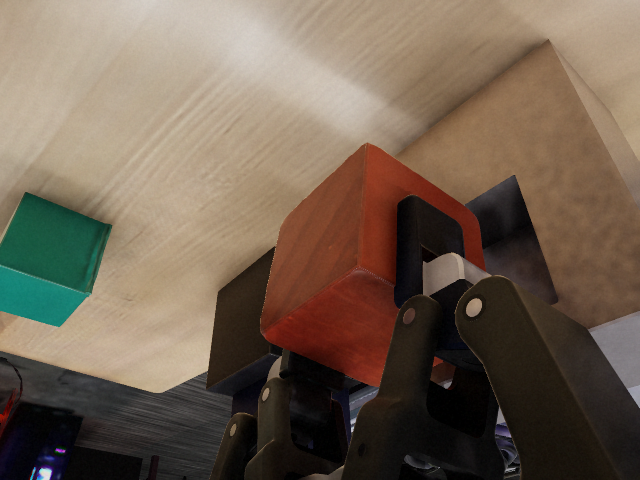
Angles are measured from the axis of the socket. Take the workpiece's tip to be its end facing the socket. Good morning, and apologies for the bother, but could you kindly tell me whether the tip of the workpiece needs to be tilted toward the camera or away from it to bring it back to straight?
Away
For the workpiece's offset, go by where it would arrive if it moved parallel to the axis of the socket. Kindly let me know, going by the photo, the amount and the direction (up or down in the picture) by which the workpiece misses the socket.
Down, 17.5 mm
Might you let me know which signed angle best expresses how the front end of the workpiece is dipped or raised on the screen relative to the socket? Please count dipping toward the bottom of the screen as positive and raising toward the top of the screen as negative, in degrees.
+2°
